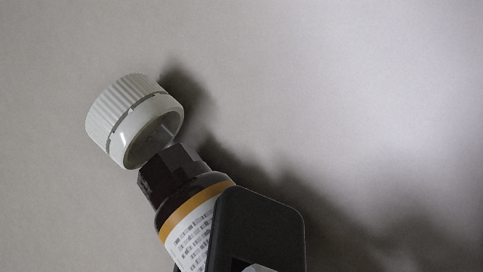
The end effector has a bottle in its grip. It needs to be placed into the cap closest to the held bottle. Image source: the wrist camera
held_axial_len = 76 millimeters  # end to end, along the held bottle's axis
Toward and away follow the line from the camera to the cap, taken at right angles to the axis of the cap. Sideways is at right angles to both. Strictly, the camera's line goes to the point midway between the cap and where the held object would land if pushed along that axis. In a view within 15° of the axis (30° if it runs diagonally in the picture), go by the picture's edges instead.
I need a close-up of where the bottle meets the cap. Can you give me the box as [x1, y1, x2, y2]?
[60, 50, 250, 240]
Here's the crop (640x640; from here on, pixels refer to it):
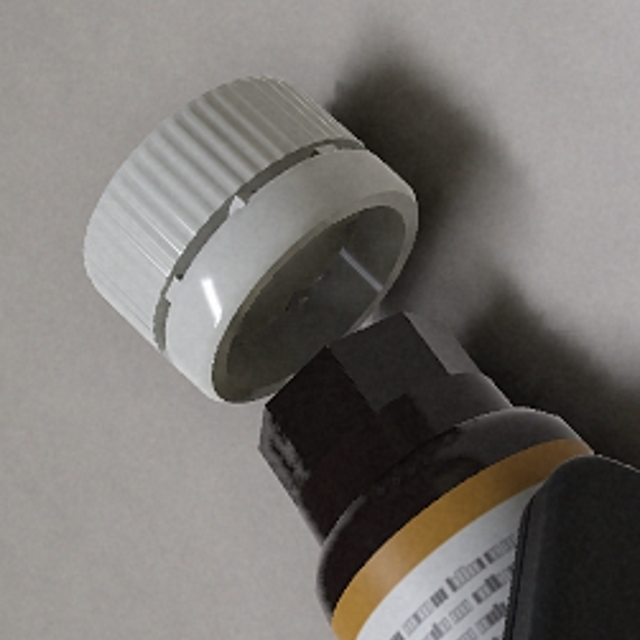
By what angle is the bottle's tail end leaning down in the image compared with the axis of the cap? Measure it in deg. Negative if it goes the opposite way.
10
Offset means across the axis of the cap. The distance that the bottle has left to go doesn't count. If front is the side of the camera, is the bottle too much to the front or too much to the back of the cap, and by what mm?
Too much to the back, 7 mm.
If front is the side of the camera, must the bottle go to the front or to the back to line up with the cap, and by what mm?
To the front, 7 mm.
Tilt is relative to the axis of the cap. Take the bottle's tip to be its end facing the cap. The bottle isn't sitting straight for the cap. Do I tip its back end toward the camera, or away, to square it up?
Away
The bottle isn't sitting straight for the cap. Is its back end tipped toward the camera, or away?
Toward
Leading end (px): (351, 384)
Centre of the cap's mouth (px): (318, 298)
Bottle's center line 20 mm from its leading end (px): (491, 576)
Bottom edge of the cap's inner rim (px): (233, 385)
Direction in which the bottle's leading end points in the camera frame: [-0.59, -0.72, 0.36]
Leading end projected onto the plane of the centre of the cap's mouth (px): (314, 349)
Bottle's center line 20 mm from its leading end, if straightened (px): (527, 550)
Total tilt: 11 degrees
